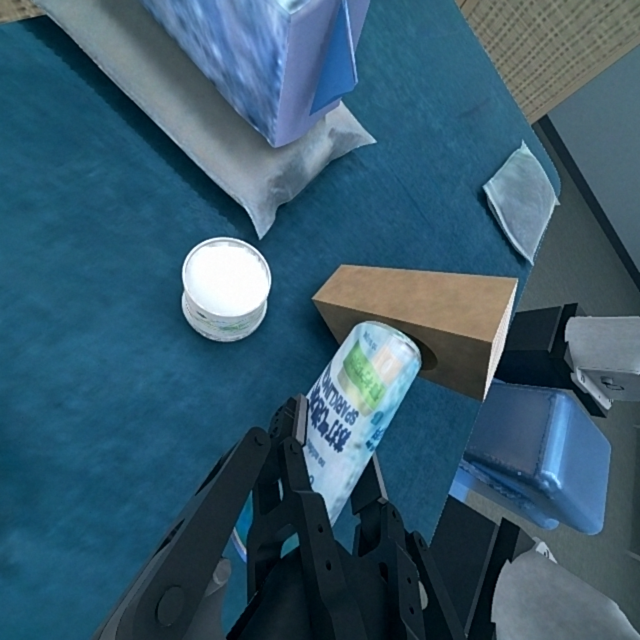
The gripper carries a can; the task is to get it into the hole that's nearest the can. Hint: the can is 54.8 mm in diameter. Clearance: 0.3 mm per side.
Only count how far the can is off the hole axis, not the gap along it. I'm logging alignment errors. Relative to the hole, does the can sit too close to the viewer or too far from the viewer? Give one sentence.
It sits too close to the viewer.
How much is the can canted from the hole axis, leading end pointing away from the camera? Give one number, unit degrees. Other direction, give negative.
-6
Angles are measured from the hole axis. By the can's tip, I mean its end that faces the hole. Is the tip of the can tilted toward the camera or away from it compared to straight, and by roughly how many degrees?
Toward the camera, 6°
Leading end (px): (389, 340)
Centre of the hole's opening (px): (403, 350)
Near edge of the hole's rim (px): (413, 336)
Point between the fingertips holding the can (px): (328, 431)
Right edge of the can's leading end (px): (419, 357)
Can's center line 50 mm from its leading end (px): (354, 396)
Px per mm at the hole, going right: 1.2
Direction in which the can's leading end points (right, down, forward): [0.58, -0.77, 0.28]
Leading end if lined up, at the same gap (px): (397, 360)
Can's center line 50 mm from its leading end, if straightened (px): (354, 395)
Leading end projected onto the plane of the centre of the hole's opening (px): (396, 329)
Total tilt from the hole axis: 6 deg
